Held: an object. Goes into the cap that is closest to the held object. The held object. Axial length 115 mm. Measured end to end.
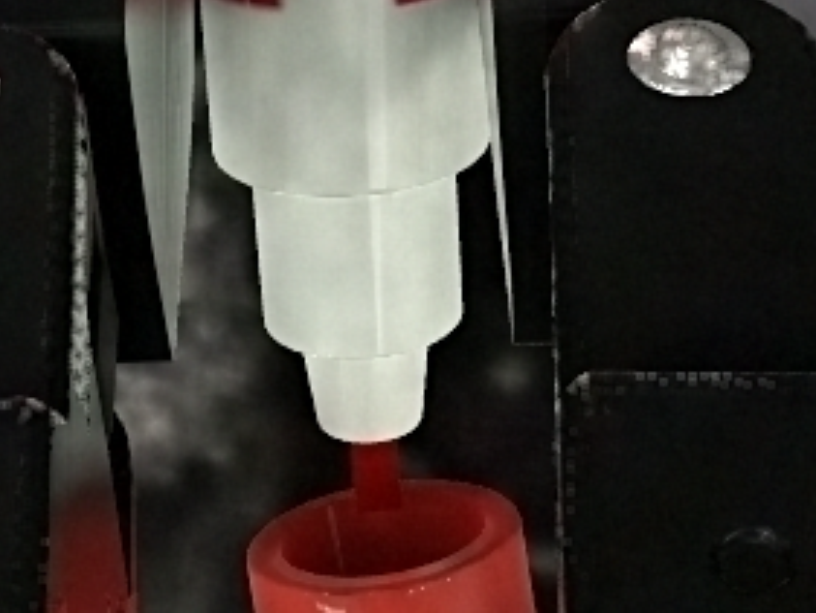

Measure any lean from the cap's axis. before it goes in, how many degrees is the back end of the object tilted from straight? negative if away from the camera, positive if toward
+7°

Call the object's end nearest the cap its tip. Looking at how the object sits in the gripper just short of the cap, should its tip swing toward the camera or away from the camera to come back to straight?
Its tip should swing 7° toward the camera.

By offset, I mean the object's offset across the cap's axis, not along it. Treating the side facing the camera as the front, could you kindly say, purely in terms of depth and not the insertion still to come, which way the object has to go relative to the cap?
Toward the front

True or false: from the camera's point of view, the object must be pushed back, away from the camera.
False

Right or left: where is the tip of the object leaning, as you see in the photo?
left

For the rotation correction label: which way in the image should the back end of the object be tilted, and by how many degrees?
Left, 5°

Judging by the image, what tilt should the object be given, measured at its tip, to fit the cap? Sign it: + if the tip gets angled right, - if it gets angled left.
5°
